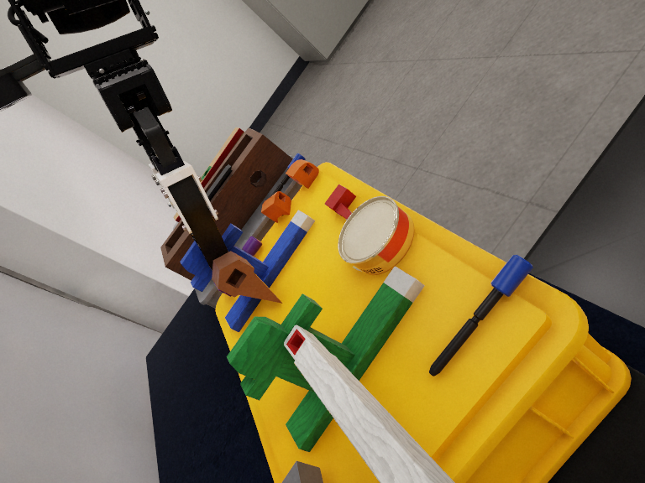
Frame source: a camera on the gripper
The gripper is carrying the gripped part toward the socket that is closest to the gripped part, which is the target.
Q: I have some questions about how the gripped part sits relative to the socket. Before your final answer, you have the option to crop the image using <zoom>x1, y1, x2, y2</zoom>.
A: <zoom>170, 220, 360, 410</zoom>
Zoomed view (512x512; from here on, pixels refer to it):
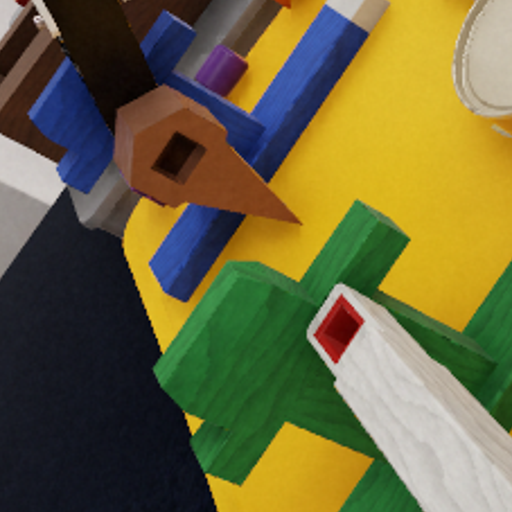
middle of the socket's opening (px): (179, 158)
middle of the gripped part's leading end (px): (339, 315)
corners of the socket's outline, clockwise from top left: (175, 130), (208, 148), (183, 186), (150, 168)
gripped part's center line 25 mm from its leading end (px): (369, 351)
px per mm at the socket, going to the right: 2.4
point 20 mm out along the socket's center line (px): (193, 176)
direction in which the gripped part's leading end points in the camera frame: [-0.37, -0.19, 0.91]
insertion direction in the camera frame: [-0.44, -0.29, 0.85]
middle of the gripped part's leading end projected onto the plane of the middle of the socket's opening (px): (181, 121)
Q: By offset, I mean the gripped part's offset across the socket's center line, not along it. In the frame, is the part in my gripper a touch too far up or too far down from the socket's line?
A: up
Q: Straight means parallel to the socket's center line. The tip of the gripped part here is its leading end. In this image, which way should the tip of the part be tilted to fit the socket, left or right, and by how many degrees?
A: Left, 4 degrees
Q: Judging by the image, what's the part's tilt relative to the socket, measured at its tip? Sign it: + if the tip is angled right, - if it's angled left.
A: 4°
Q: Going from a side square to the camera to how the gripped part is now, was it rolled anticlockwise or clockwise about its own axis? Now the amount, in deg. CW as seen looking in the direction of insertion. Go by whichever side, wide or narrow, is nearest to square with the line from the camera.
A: 18 degrees anticlockwise
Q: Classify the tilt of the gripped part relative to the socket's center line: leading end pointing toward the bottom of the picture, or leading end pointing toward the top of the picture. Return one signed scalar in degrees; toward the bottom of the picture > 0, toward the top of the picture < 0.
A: +7
